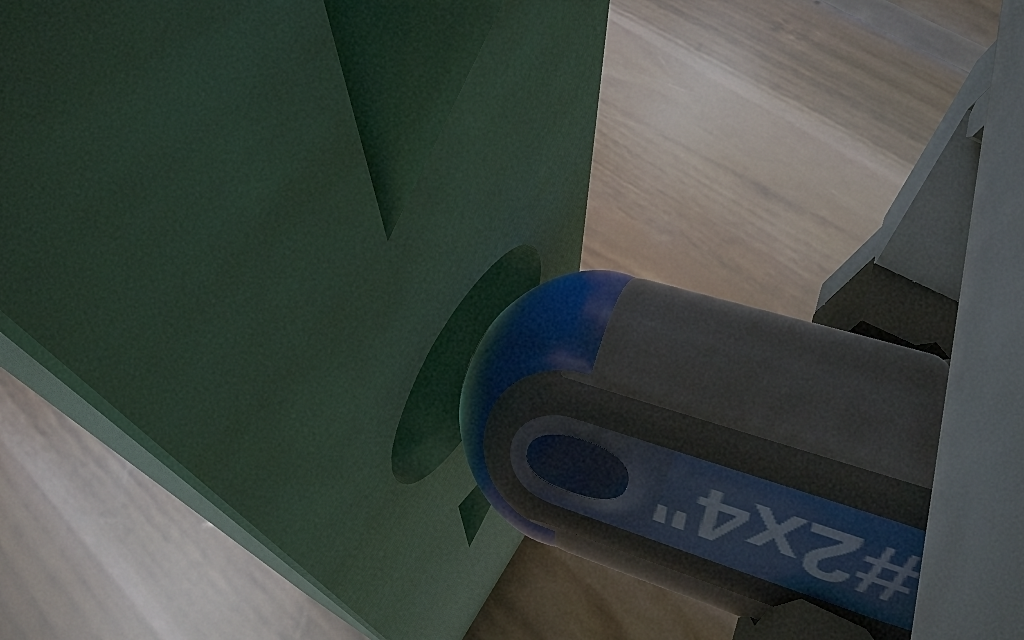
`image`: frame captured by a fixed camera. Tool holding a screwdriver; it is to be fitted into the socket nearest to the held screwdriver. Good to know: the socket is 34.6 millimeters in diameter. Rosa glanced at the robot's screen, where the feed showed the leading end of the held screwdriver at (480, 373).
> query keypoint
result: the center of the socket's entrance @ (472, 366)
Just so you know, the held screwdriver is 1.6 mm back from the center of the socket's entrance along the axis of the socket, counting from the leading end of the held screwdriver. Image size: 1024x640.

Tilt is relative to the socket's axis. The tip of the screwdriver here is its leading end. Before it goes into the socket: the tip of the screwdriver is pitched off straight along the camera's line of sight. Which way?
Away from the lens
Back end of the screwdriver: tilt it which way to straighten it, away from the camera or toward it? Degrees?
Away from the camera, 3.3°
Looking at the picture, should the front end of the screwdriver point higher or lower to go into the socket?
higher
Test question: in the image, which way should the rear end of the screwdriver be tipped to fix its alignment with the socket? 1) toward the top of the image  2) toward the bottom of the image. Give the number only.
2
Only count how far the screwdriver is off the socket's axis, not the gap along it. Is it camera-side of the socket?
Yes.
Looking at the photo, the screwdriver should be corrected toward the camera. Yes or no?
No
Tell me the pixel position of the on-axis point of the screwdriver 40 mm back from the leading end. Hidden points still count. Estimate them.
(802, 475)
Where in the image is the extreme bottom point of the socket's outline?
(405, 485)
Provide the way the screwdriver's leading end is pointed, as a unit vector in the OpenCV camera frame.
[-0.92, -0.26, 0.30]
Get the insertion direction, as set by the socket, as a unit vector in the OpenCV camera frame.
[-0.85, -0.45, 0.27]
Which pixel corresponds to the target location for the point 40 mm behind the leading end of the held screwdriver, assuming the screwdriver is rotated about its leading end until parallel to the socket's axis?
(775, 539)
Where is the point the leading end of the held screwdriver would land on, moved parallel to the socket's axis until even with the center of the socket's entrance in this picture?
(469, 367)
